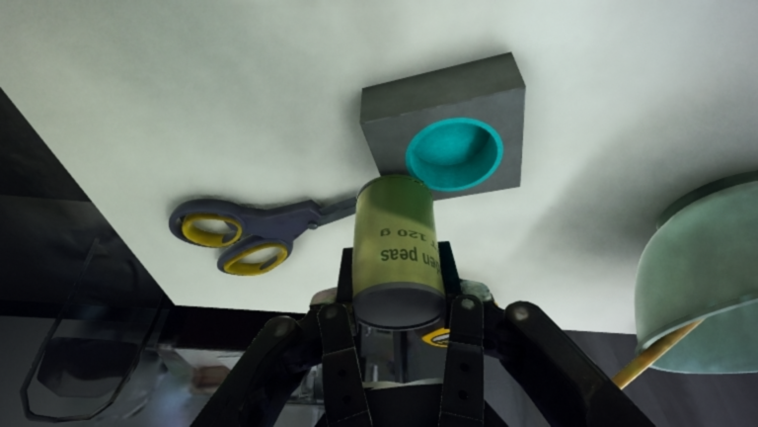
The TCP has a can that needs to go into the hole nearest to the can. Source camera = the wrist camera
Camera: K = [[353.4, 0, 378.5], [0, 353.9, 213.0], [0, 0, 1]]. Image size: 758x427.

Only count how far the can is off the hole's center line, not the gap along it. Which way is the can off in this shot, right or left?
It's off to the left.
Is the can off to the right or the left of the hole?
It's off to the left.
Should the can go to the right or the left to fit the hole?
It should go to the right.
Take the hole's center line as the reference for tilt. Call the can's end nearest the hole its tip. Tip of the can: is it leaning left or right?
Left.
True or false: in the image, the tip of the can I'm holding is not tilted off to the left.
False
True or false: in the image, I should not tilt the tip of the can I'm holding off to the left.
True
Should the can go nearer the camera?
Yes
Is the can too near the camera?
No
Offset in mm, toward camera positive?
-22 mm
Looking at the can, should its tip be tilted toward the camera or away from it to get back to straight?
toward
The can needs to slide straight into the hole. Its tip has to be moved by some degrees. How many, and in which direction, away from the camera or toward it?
2 degrees, toward the camera.
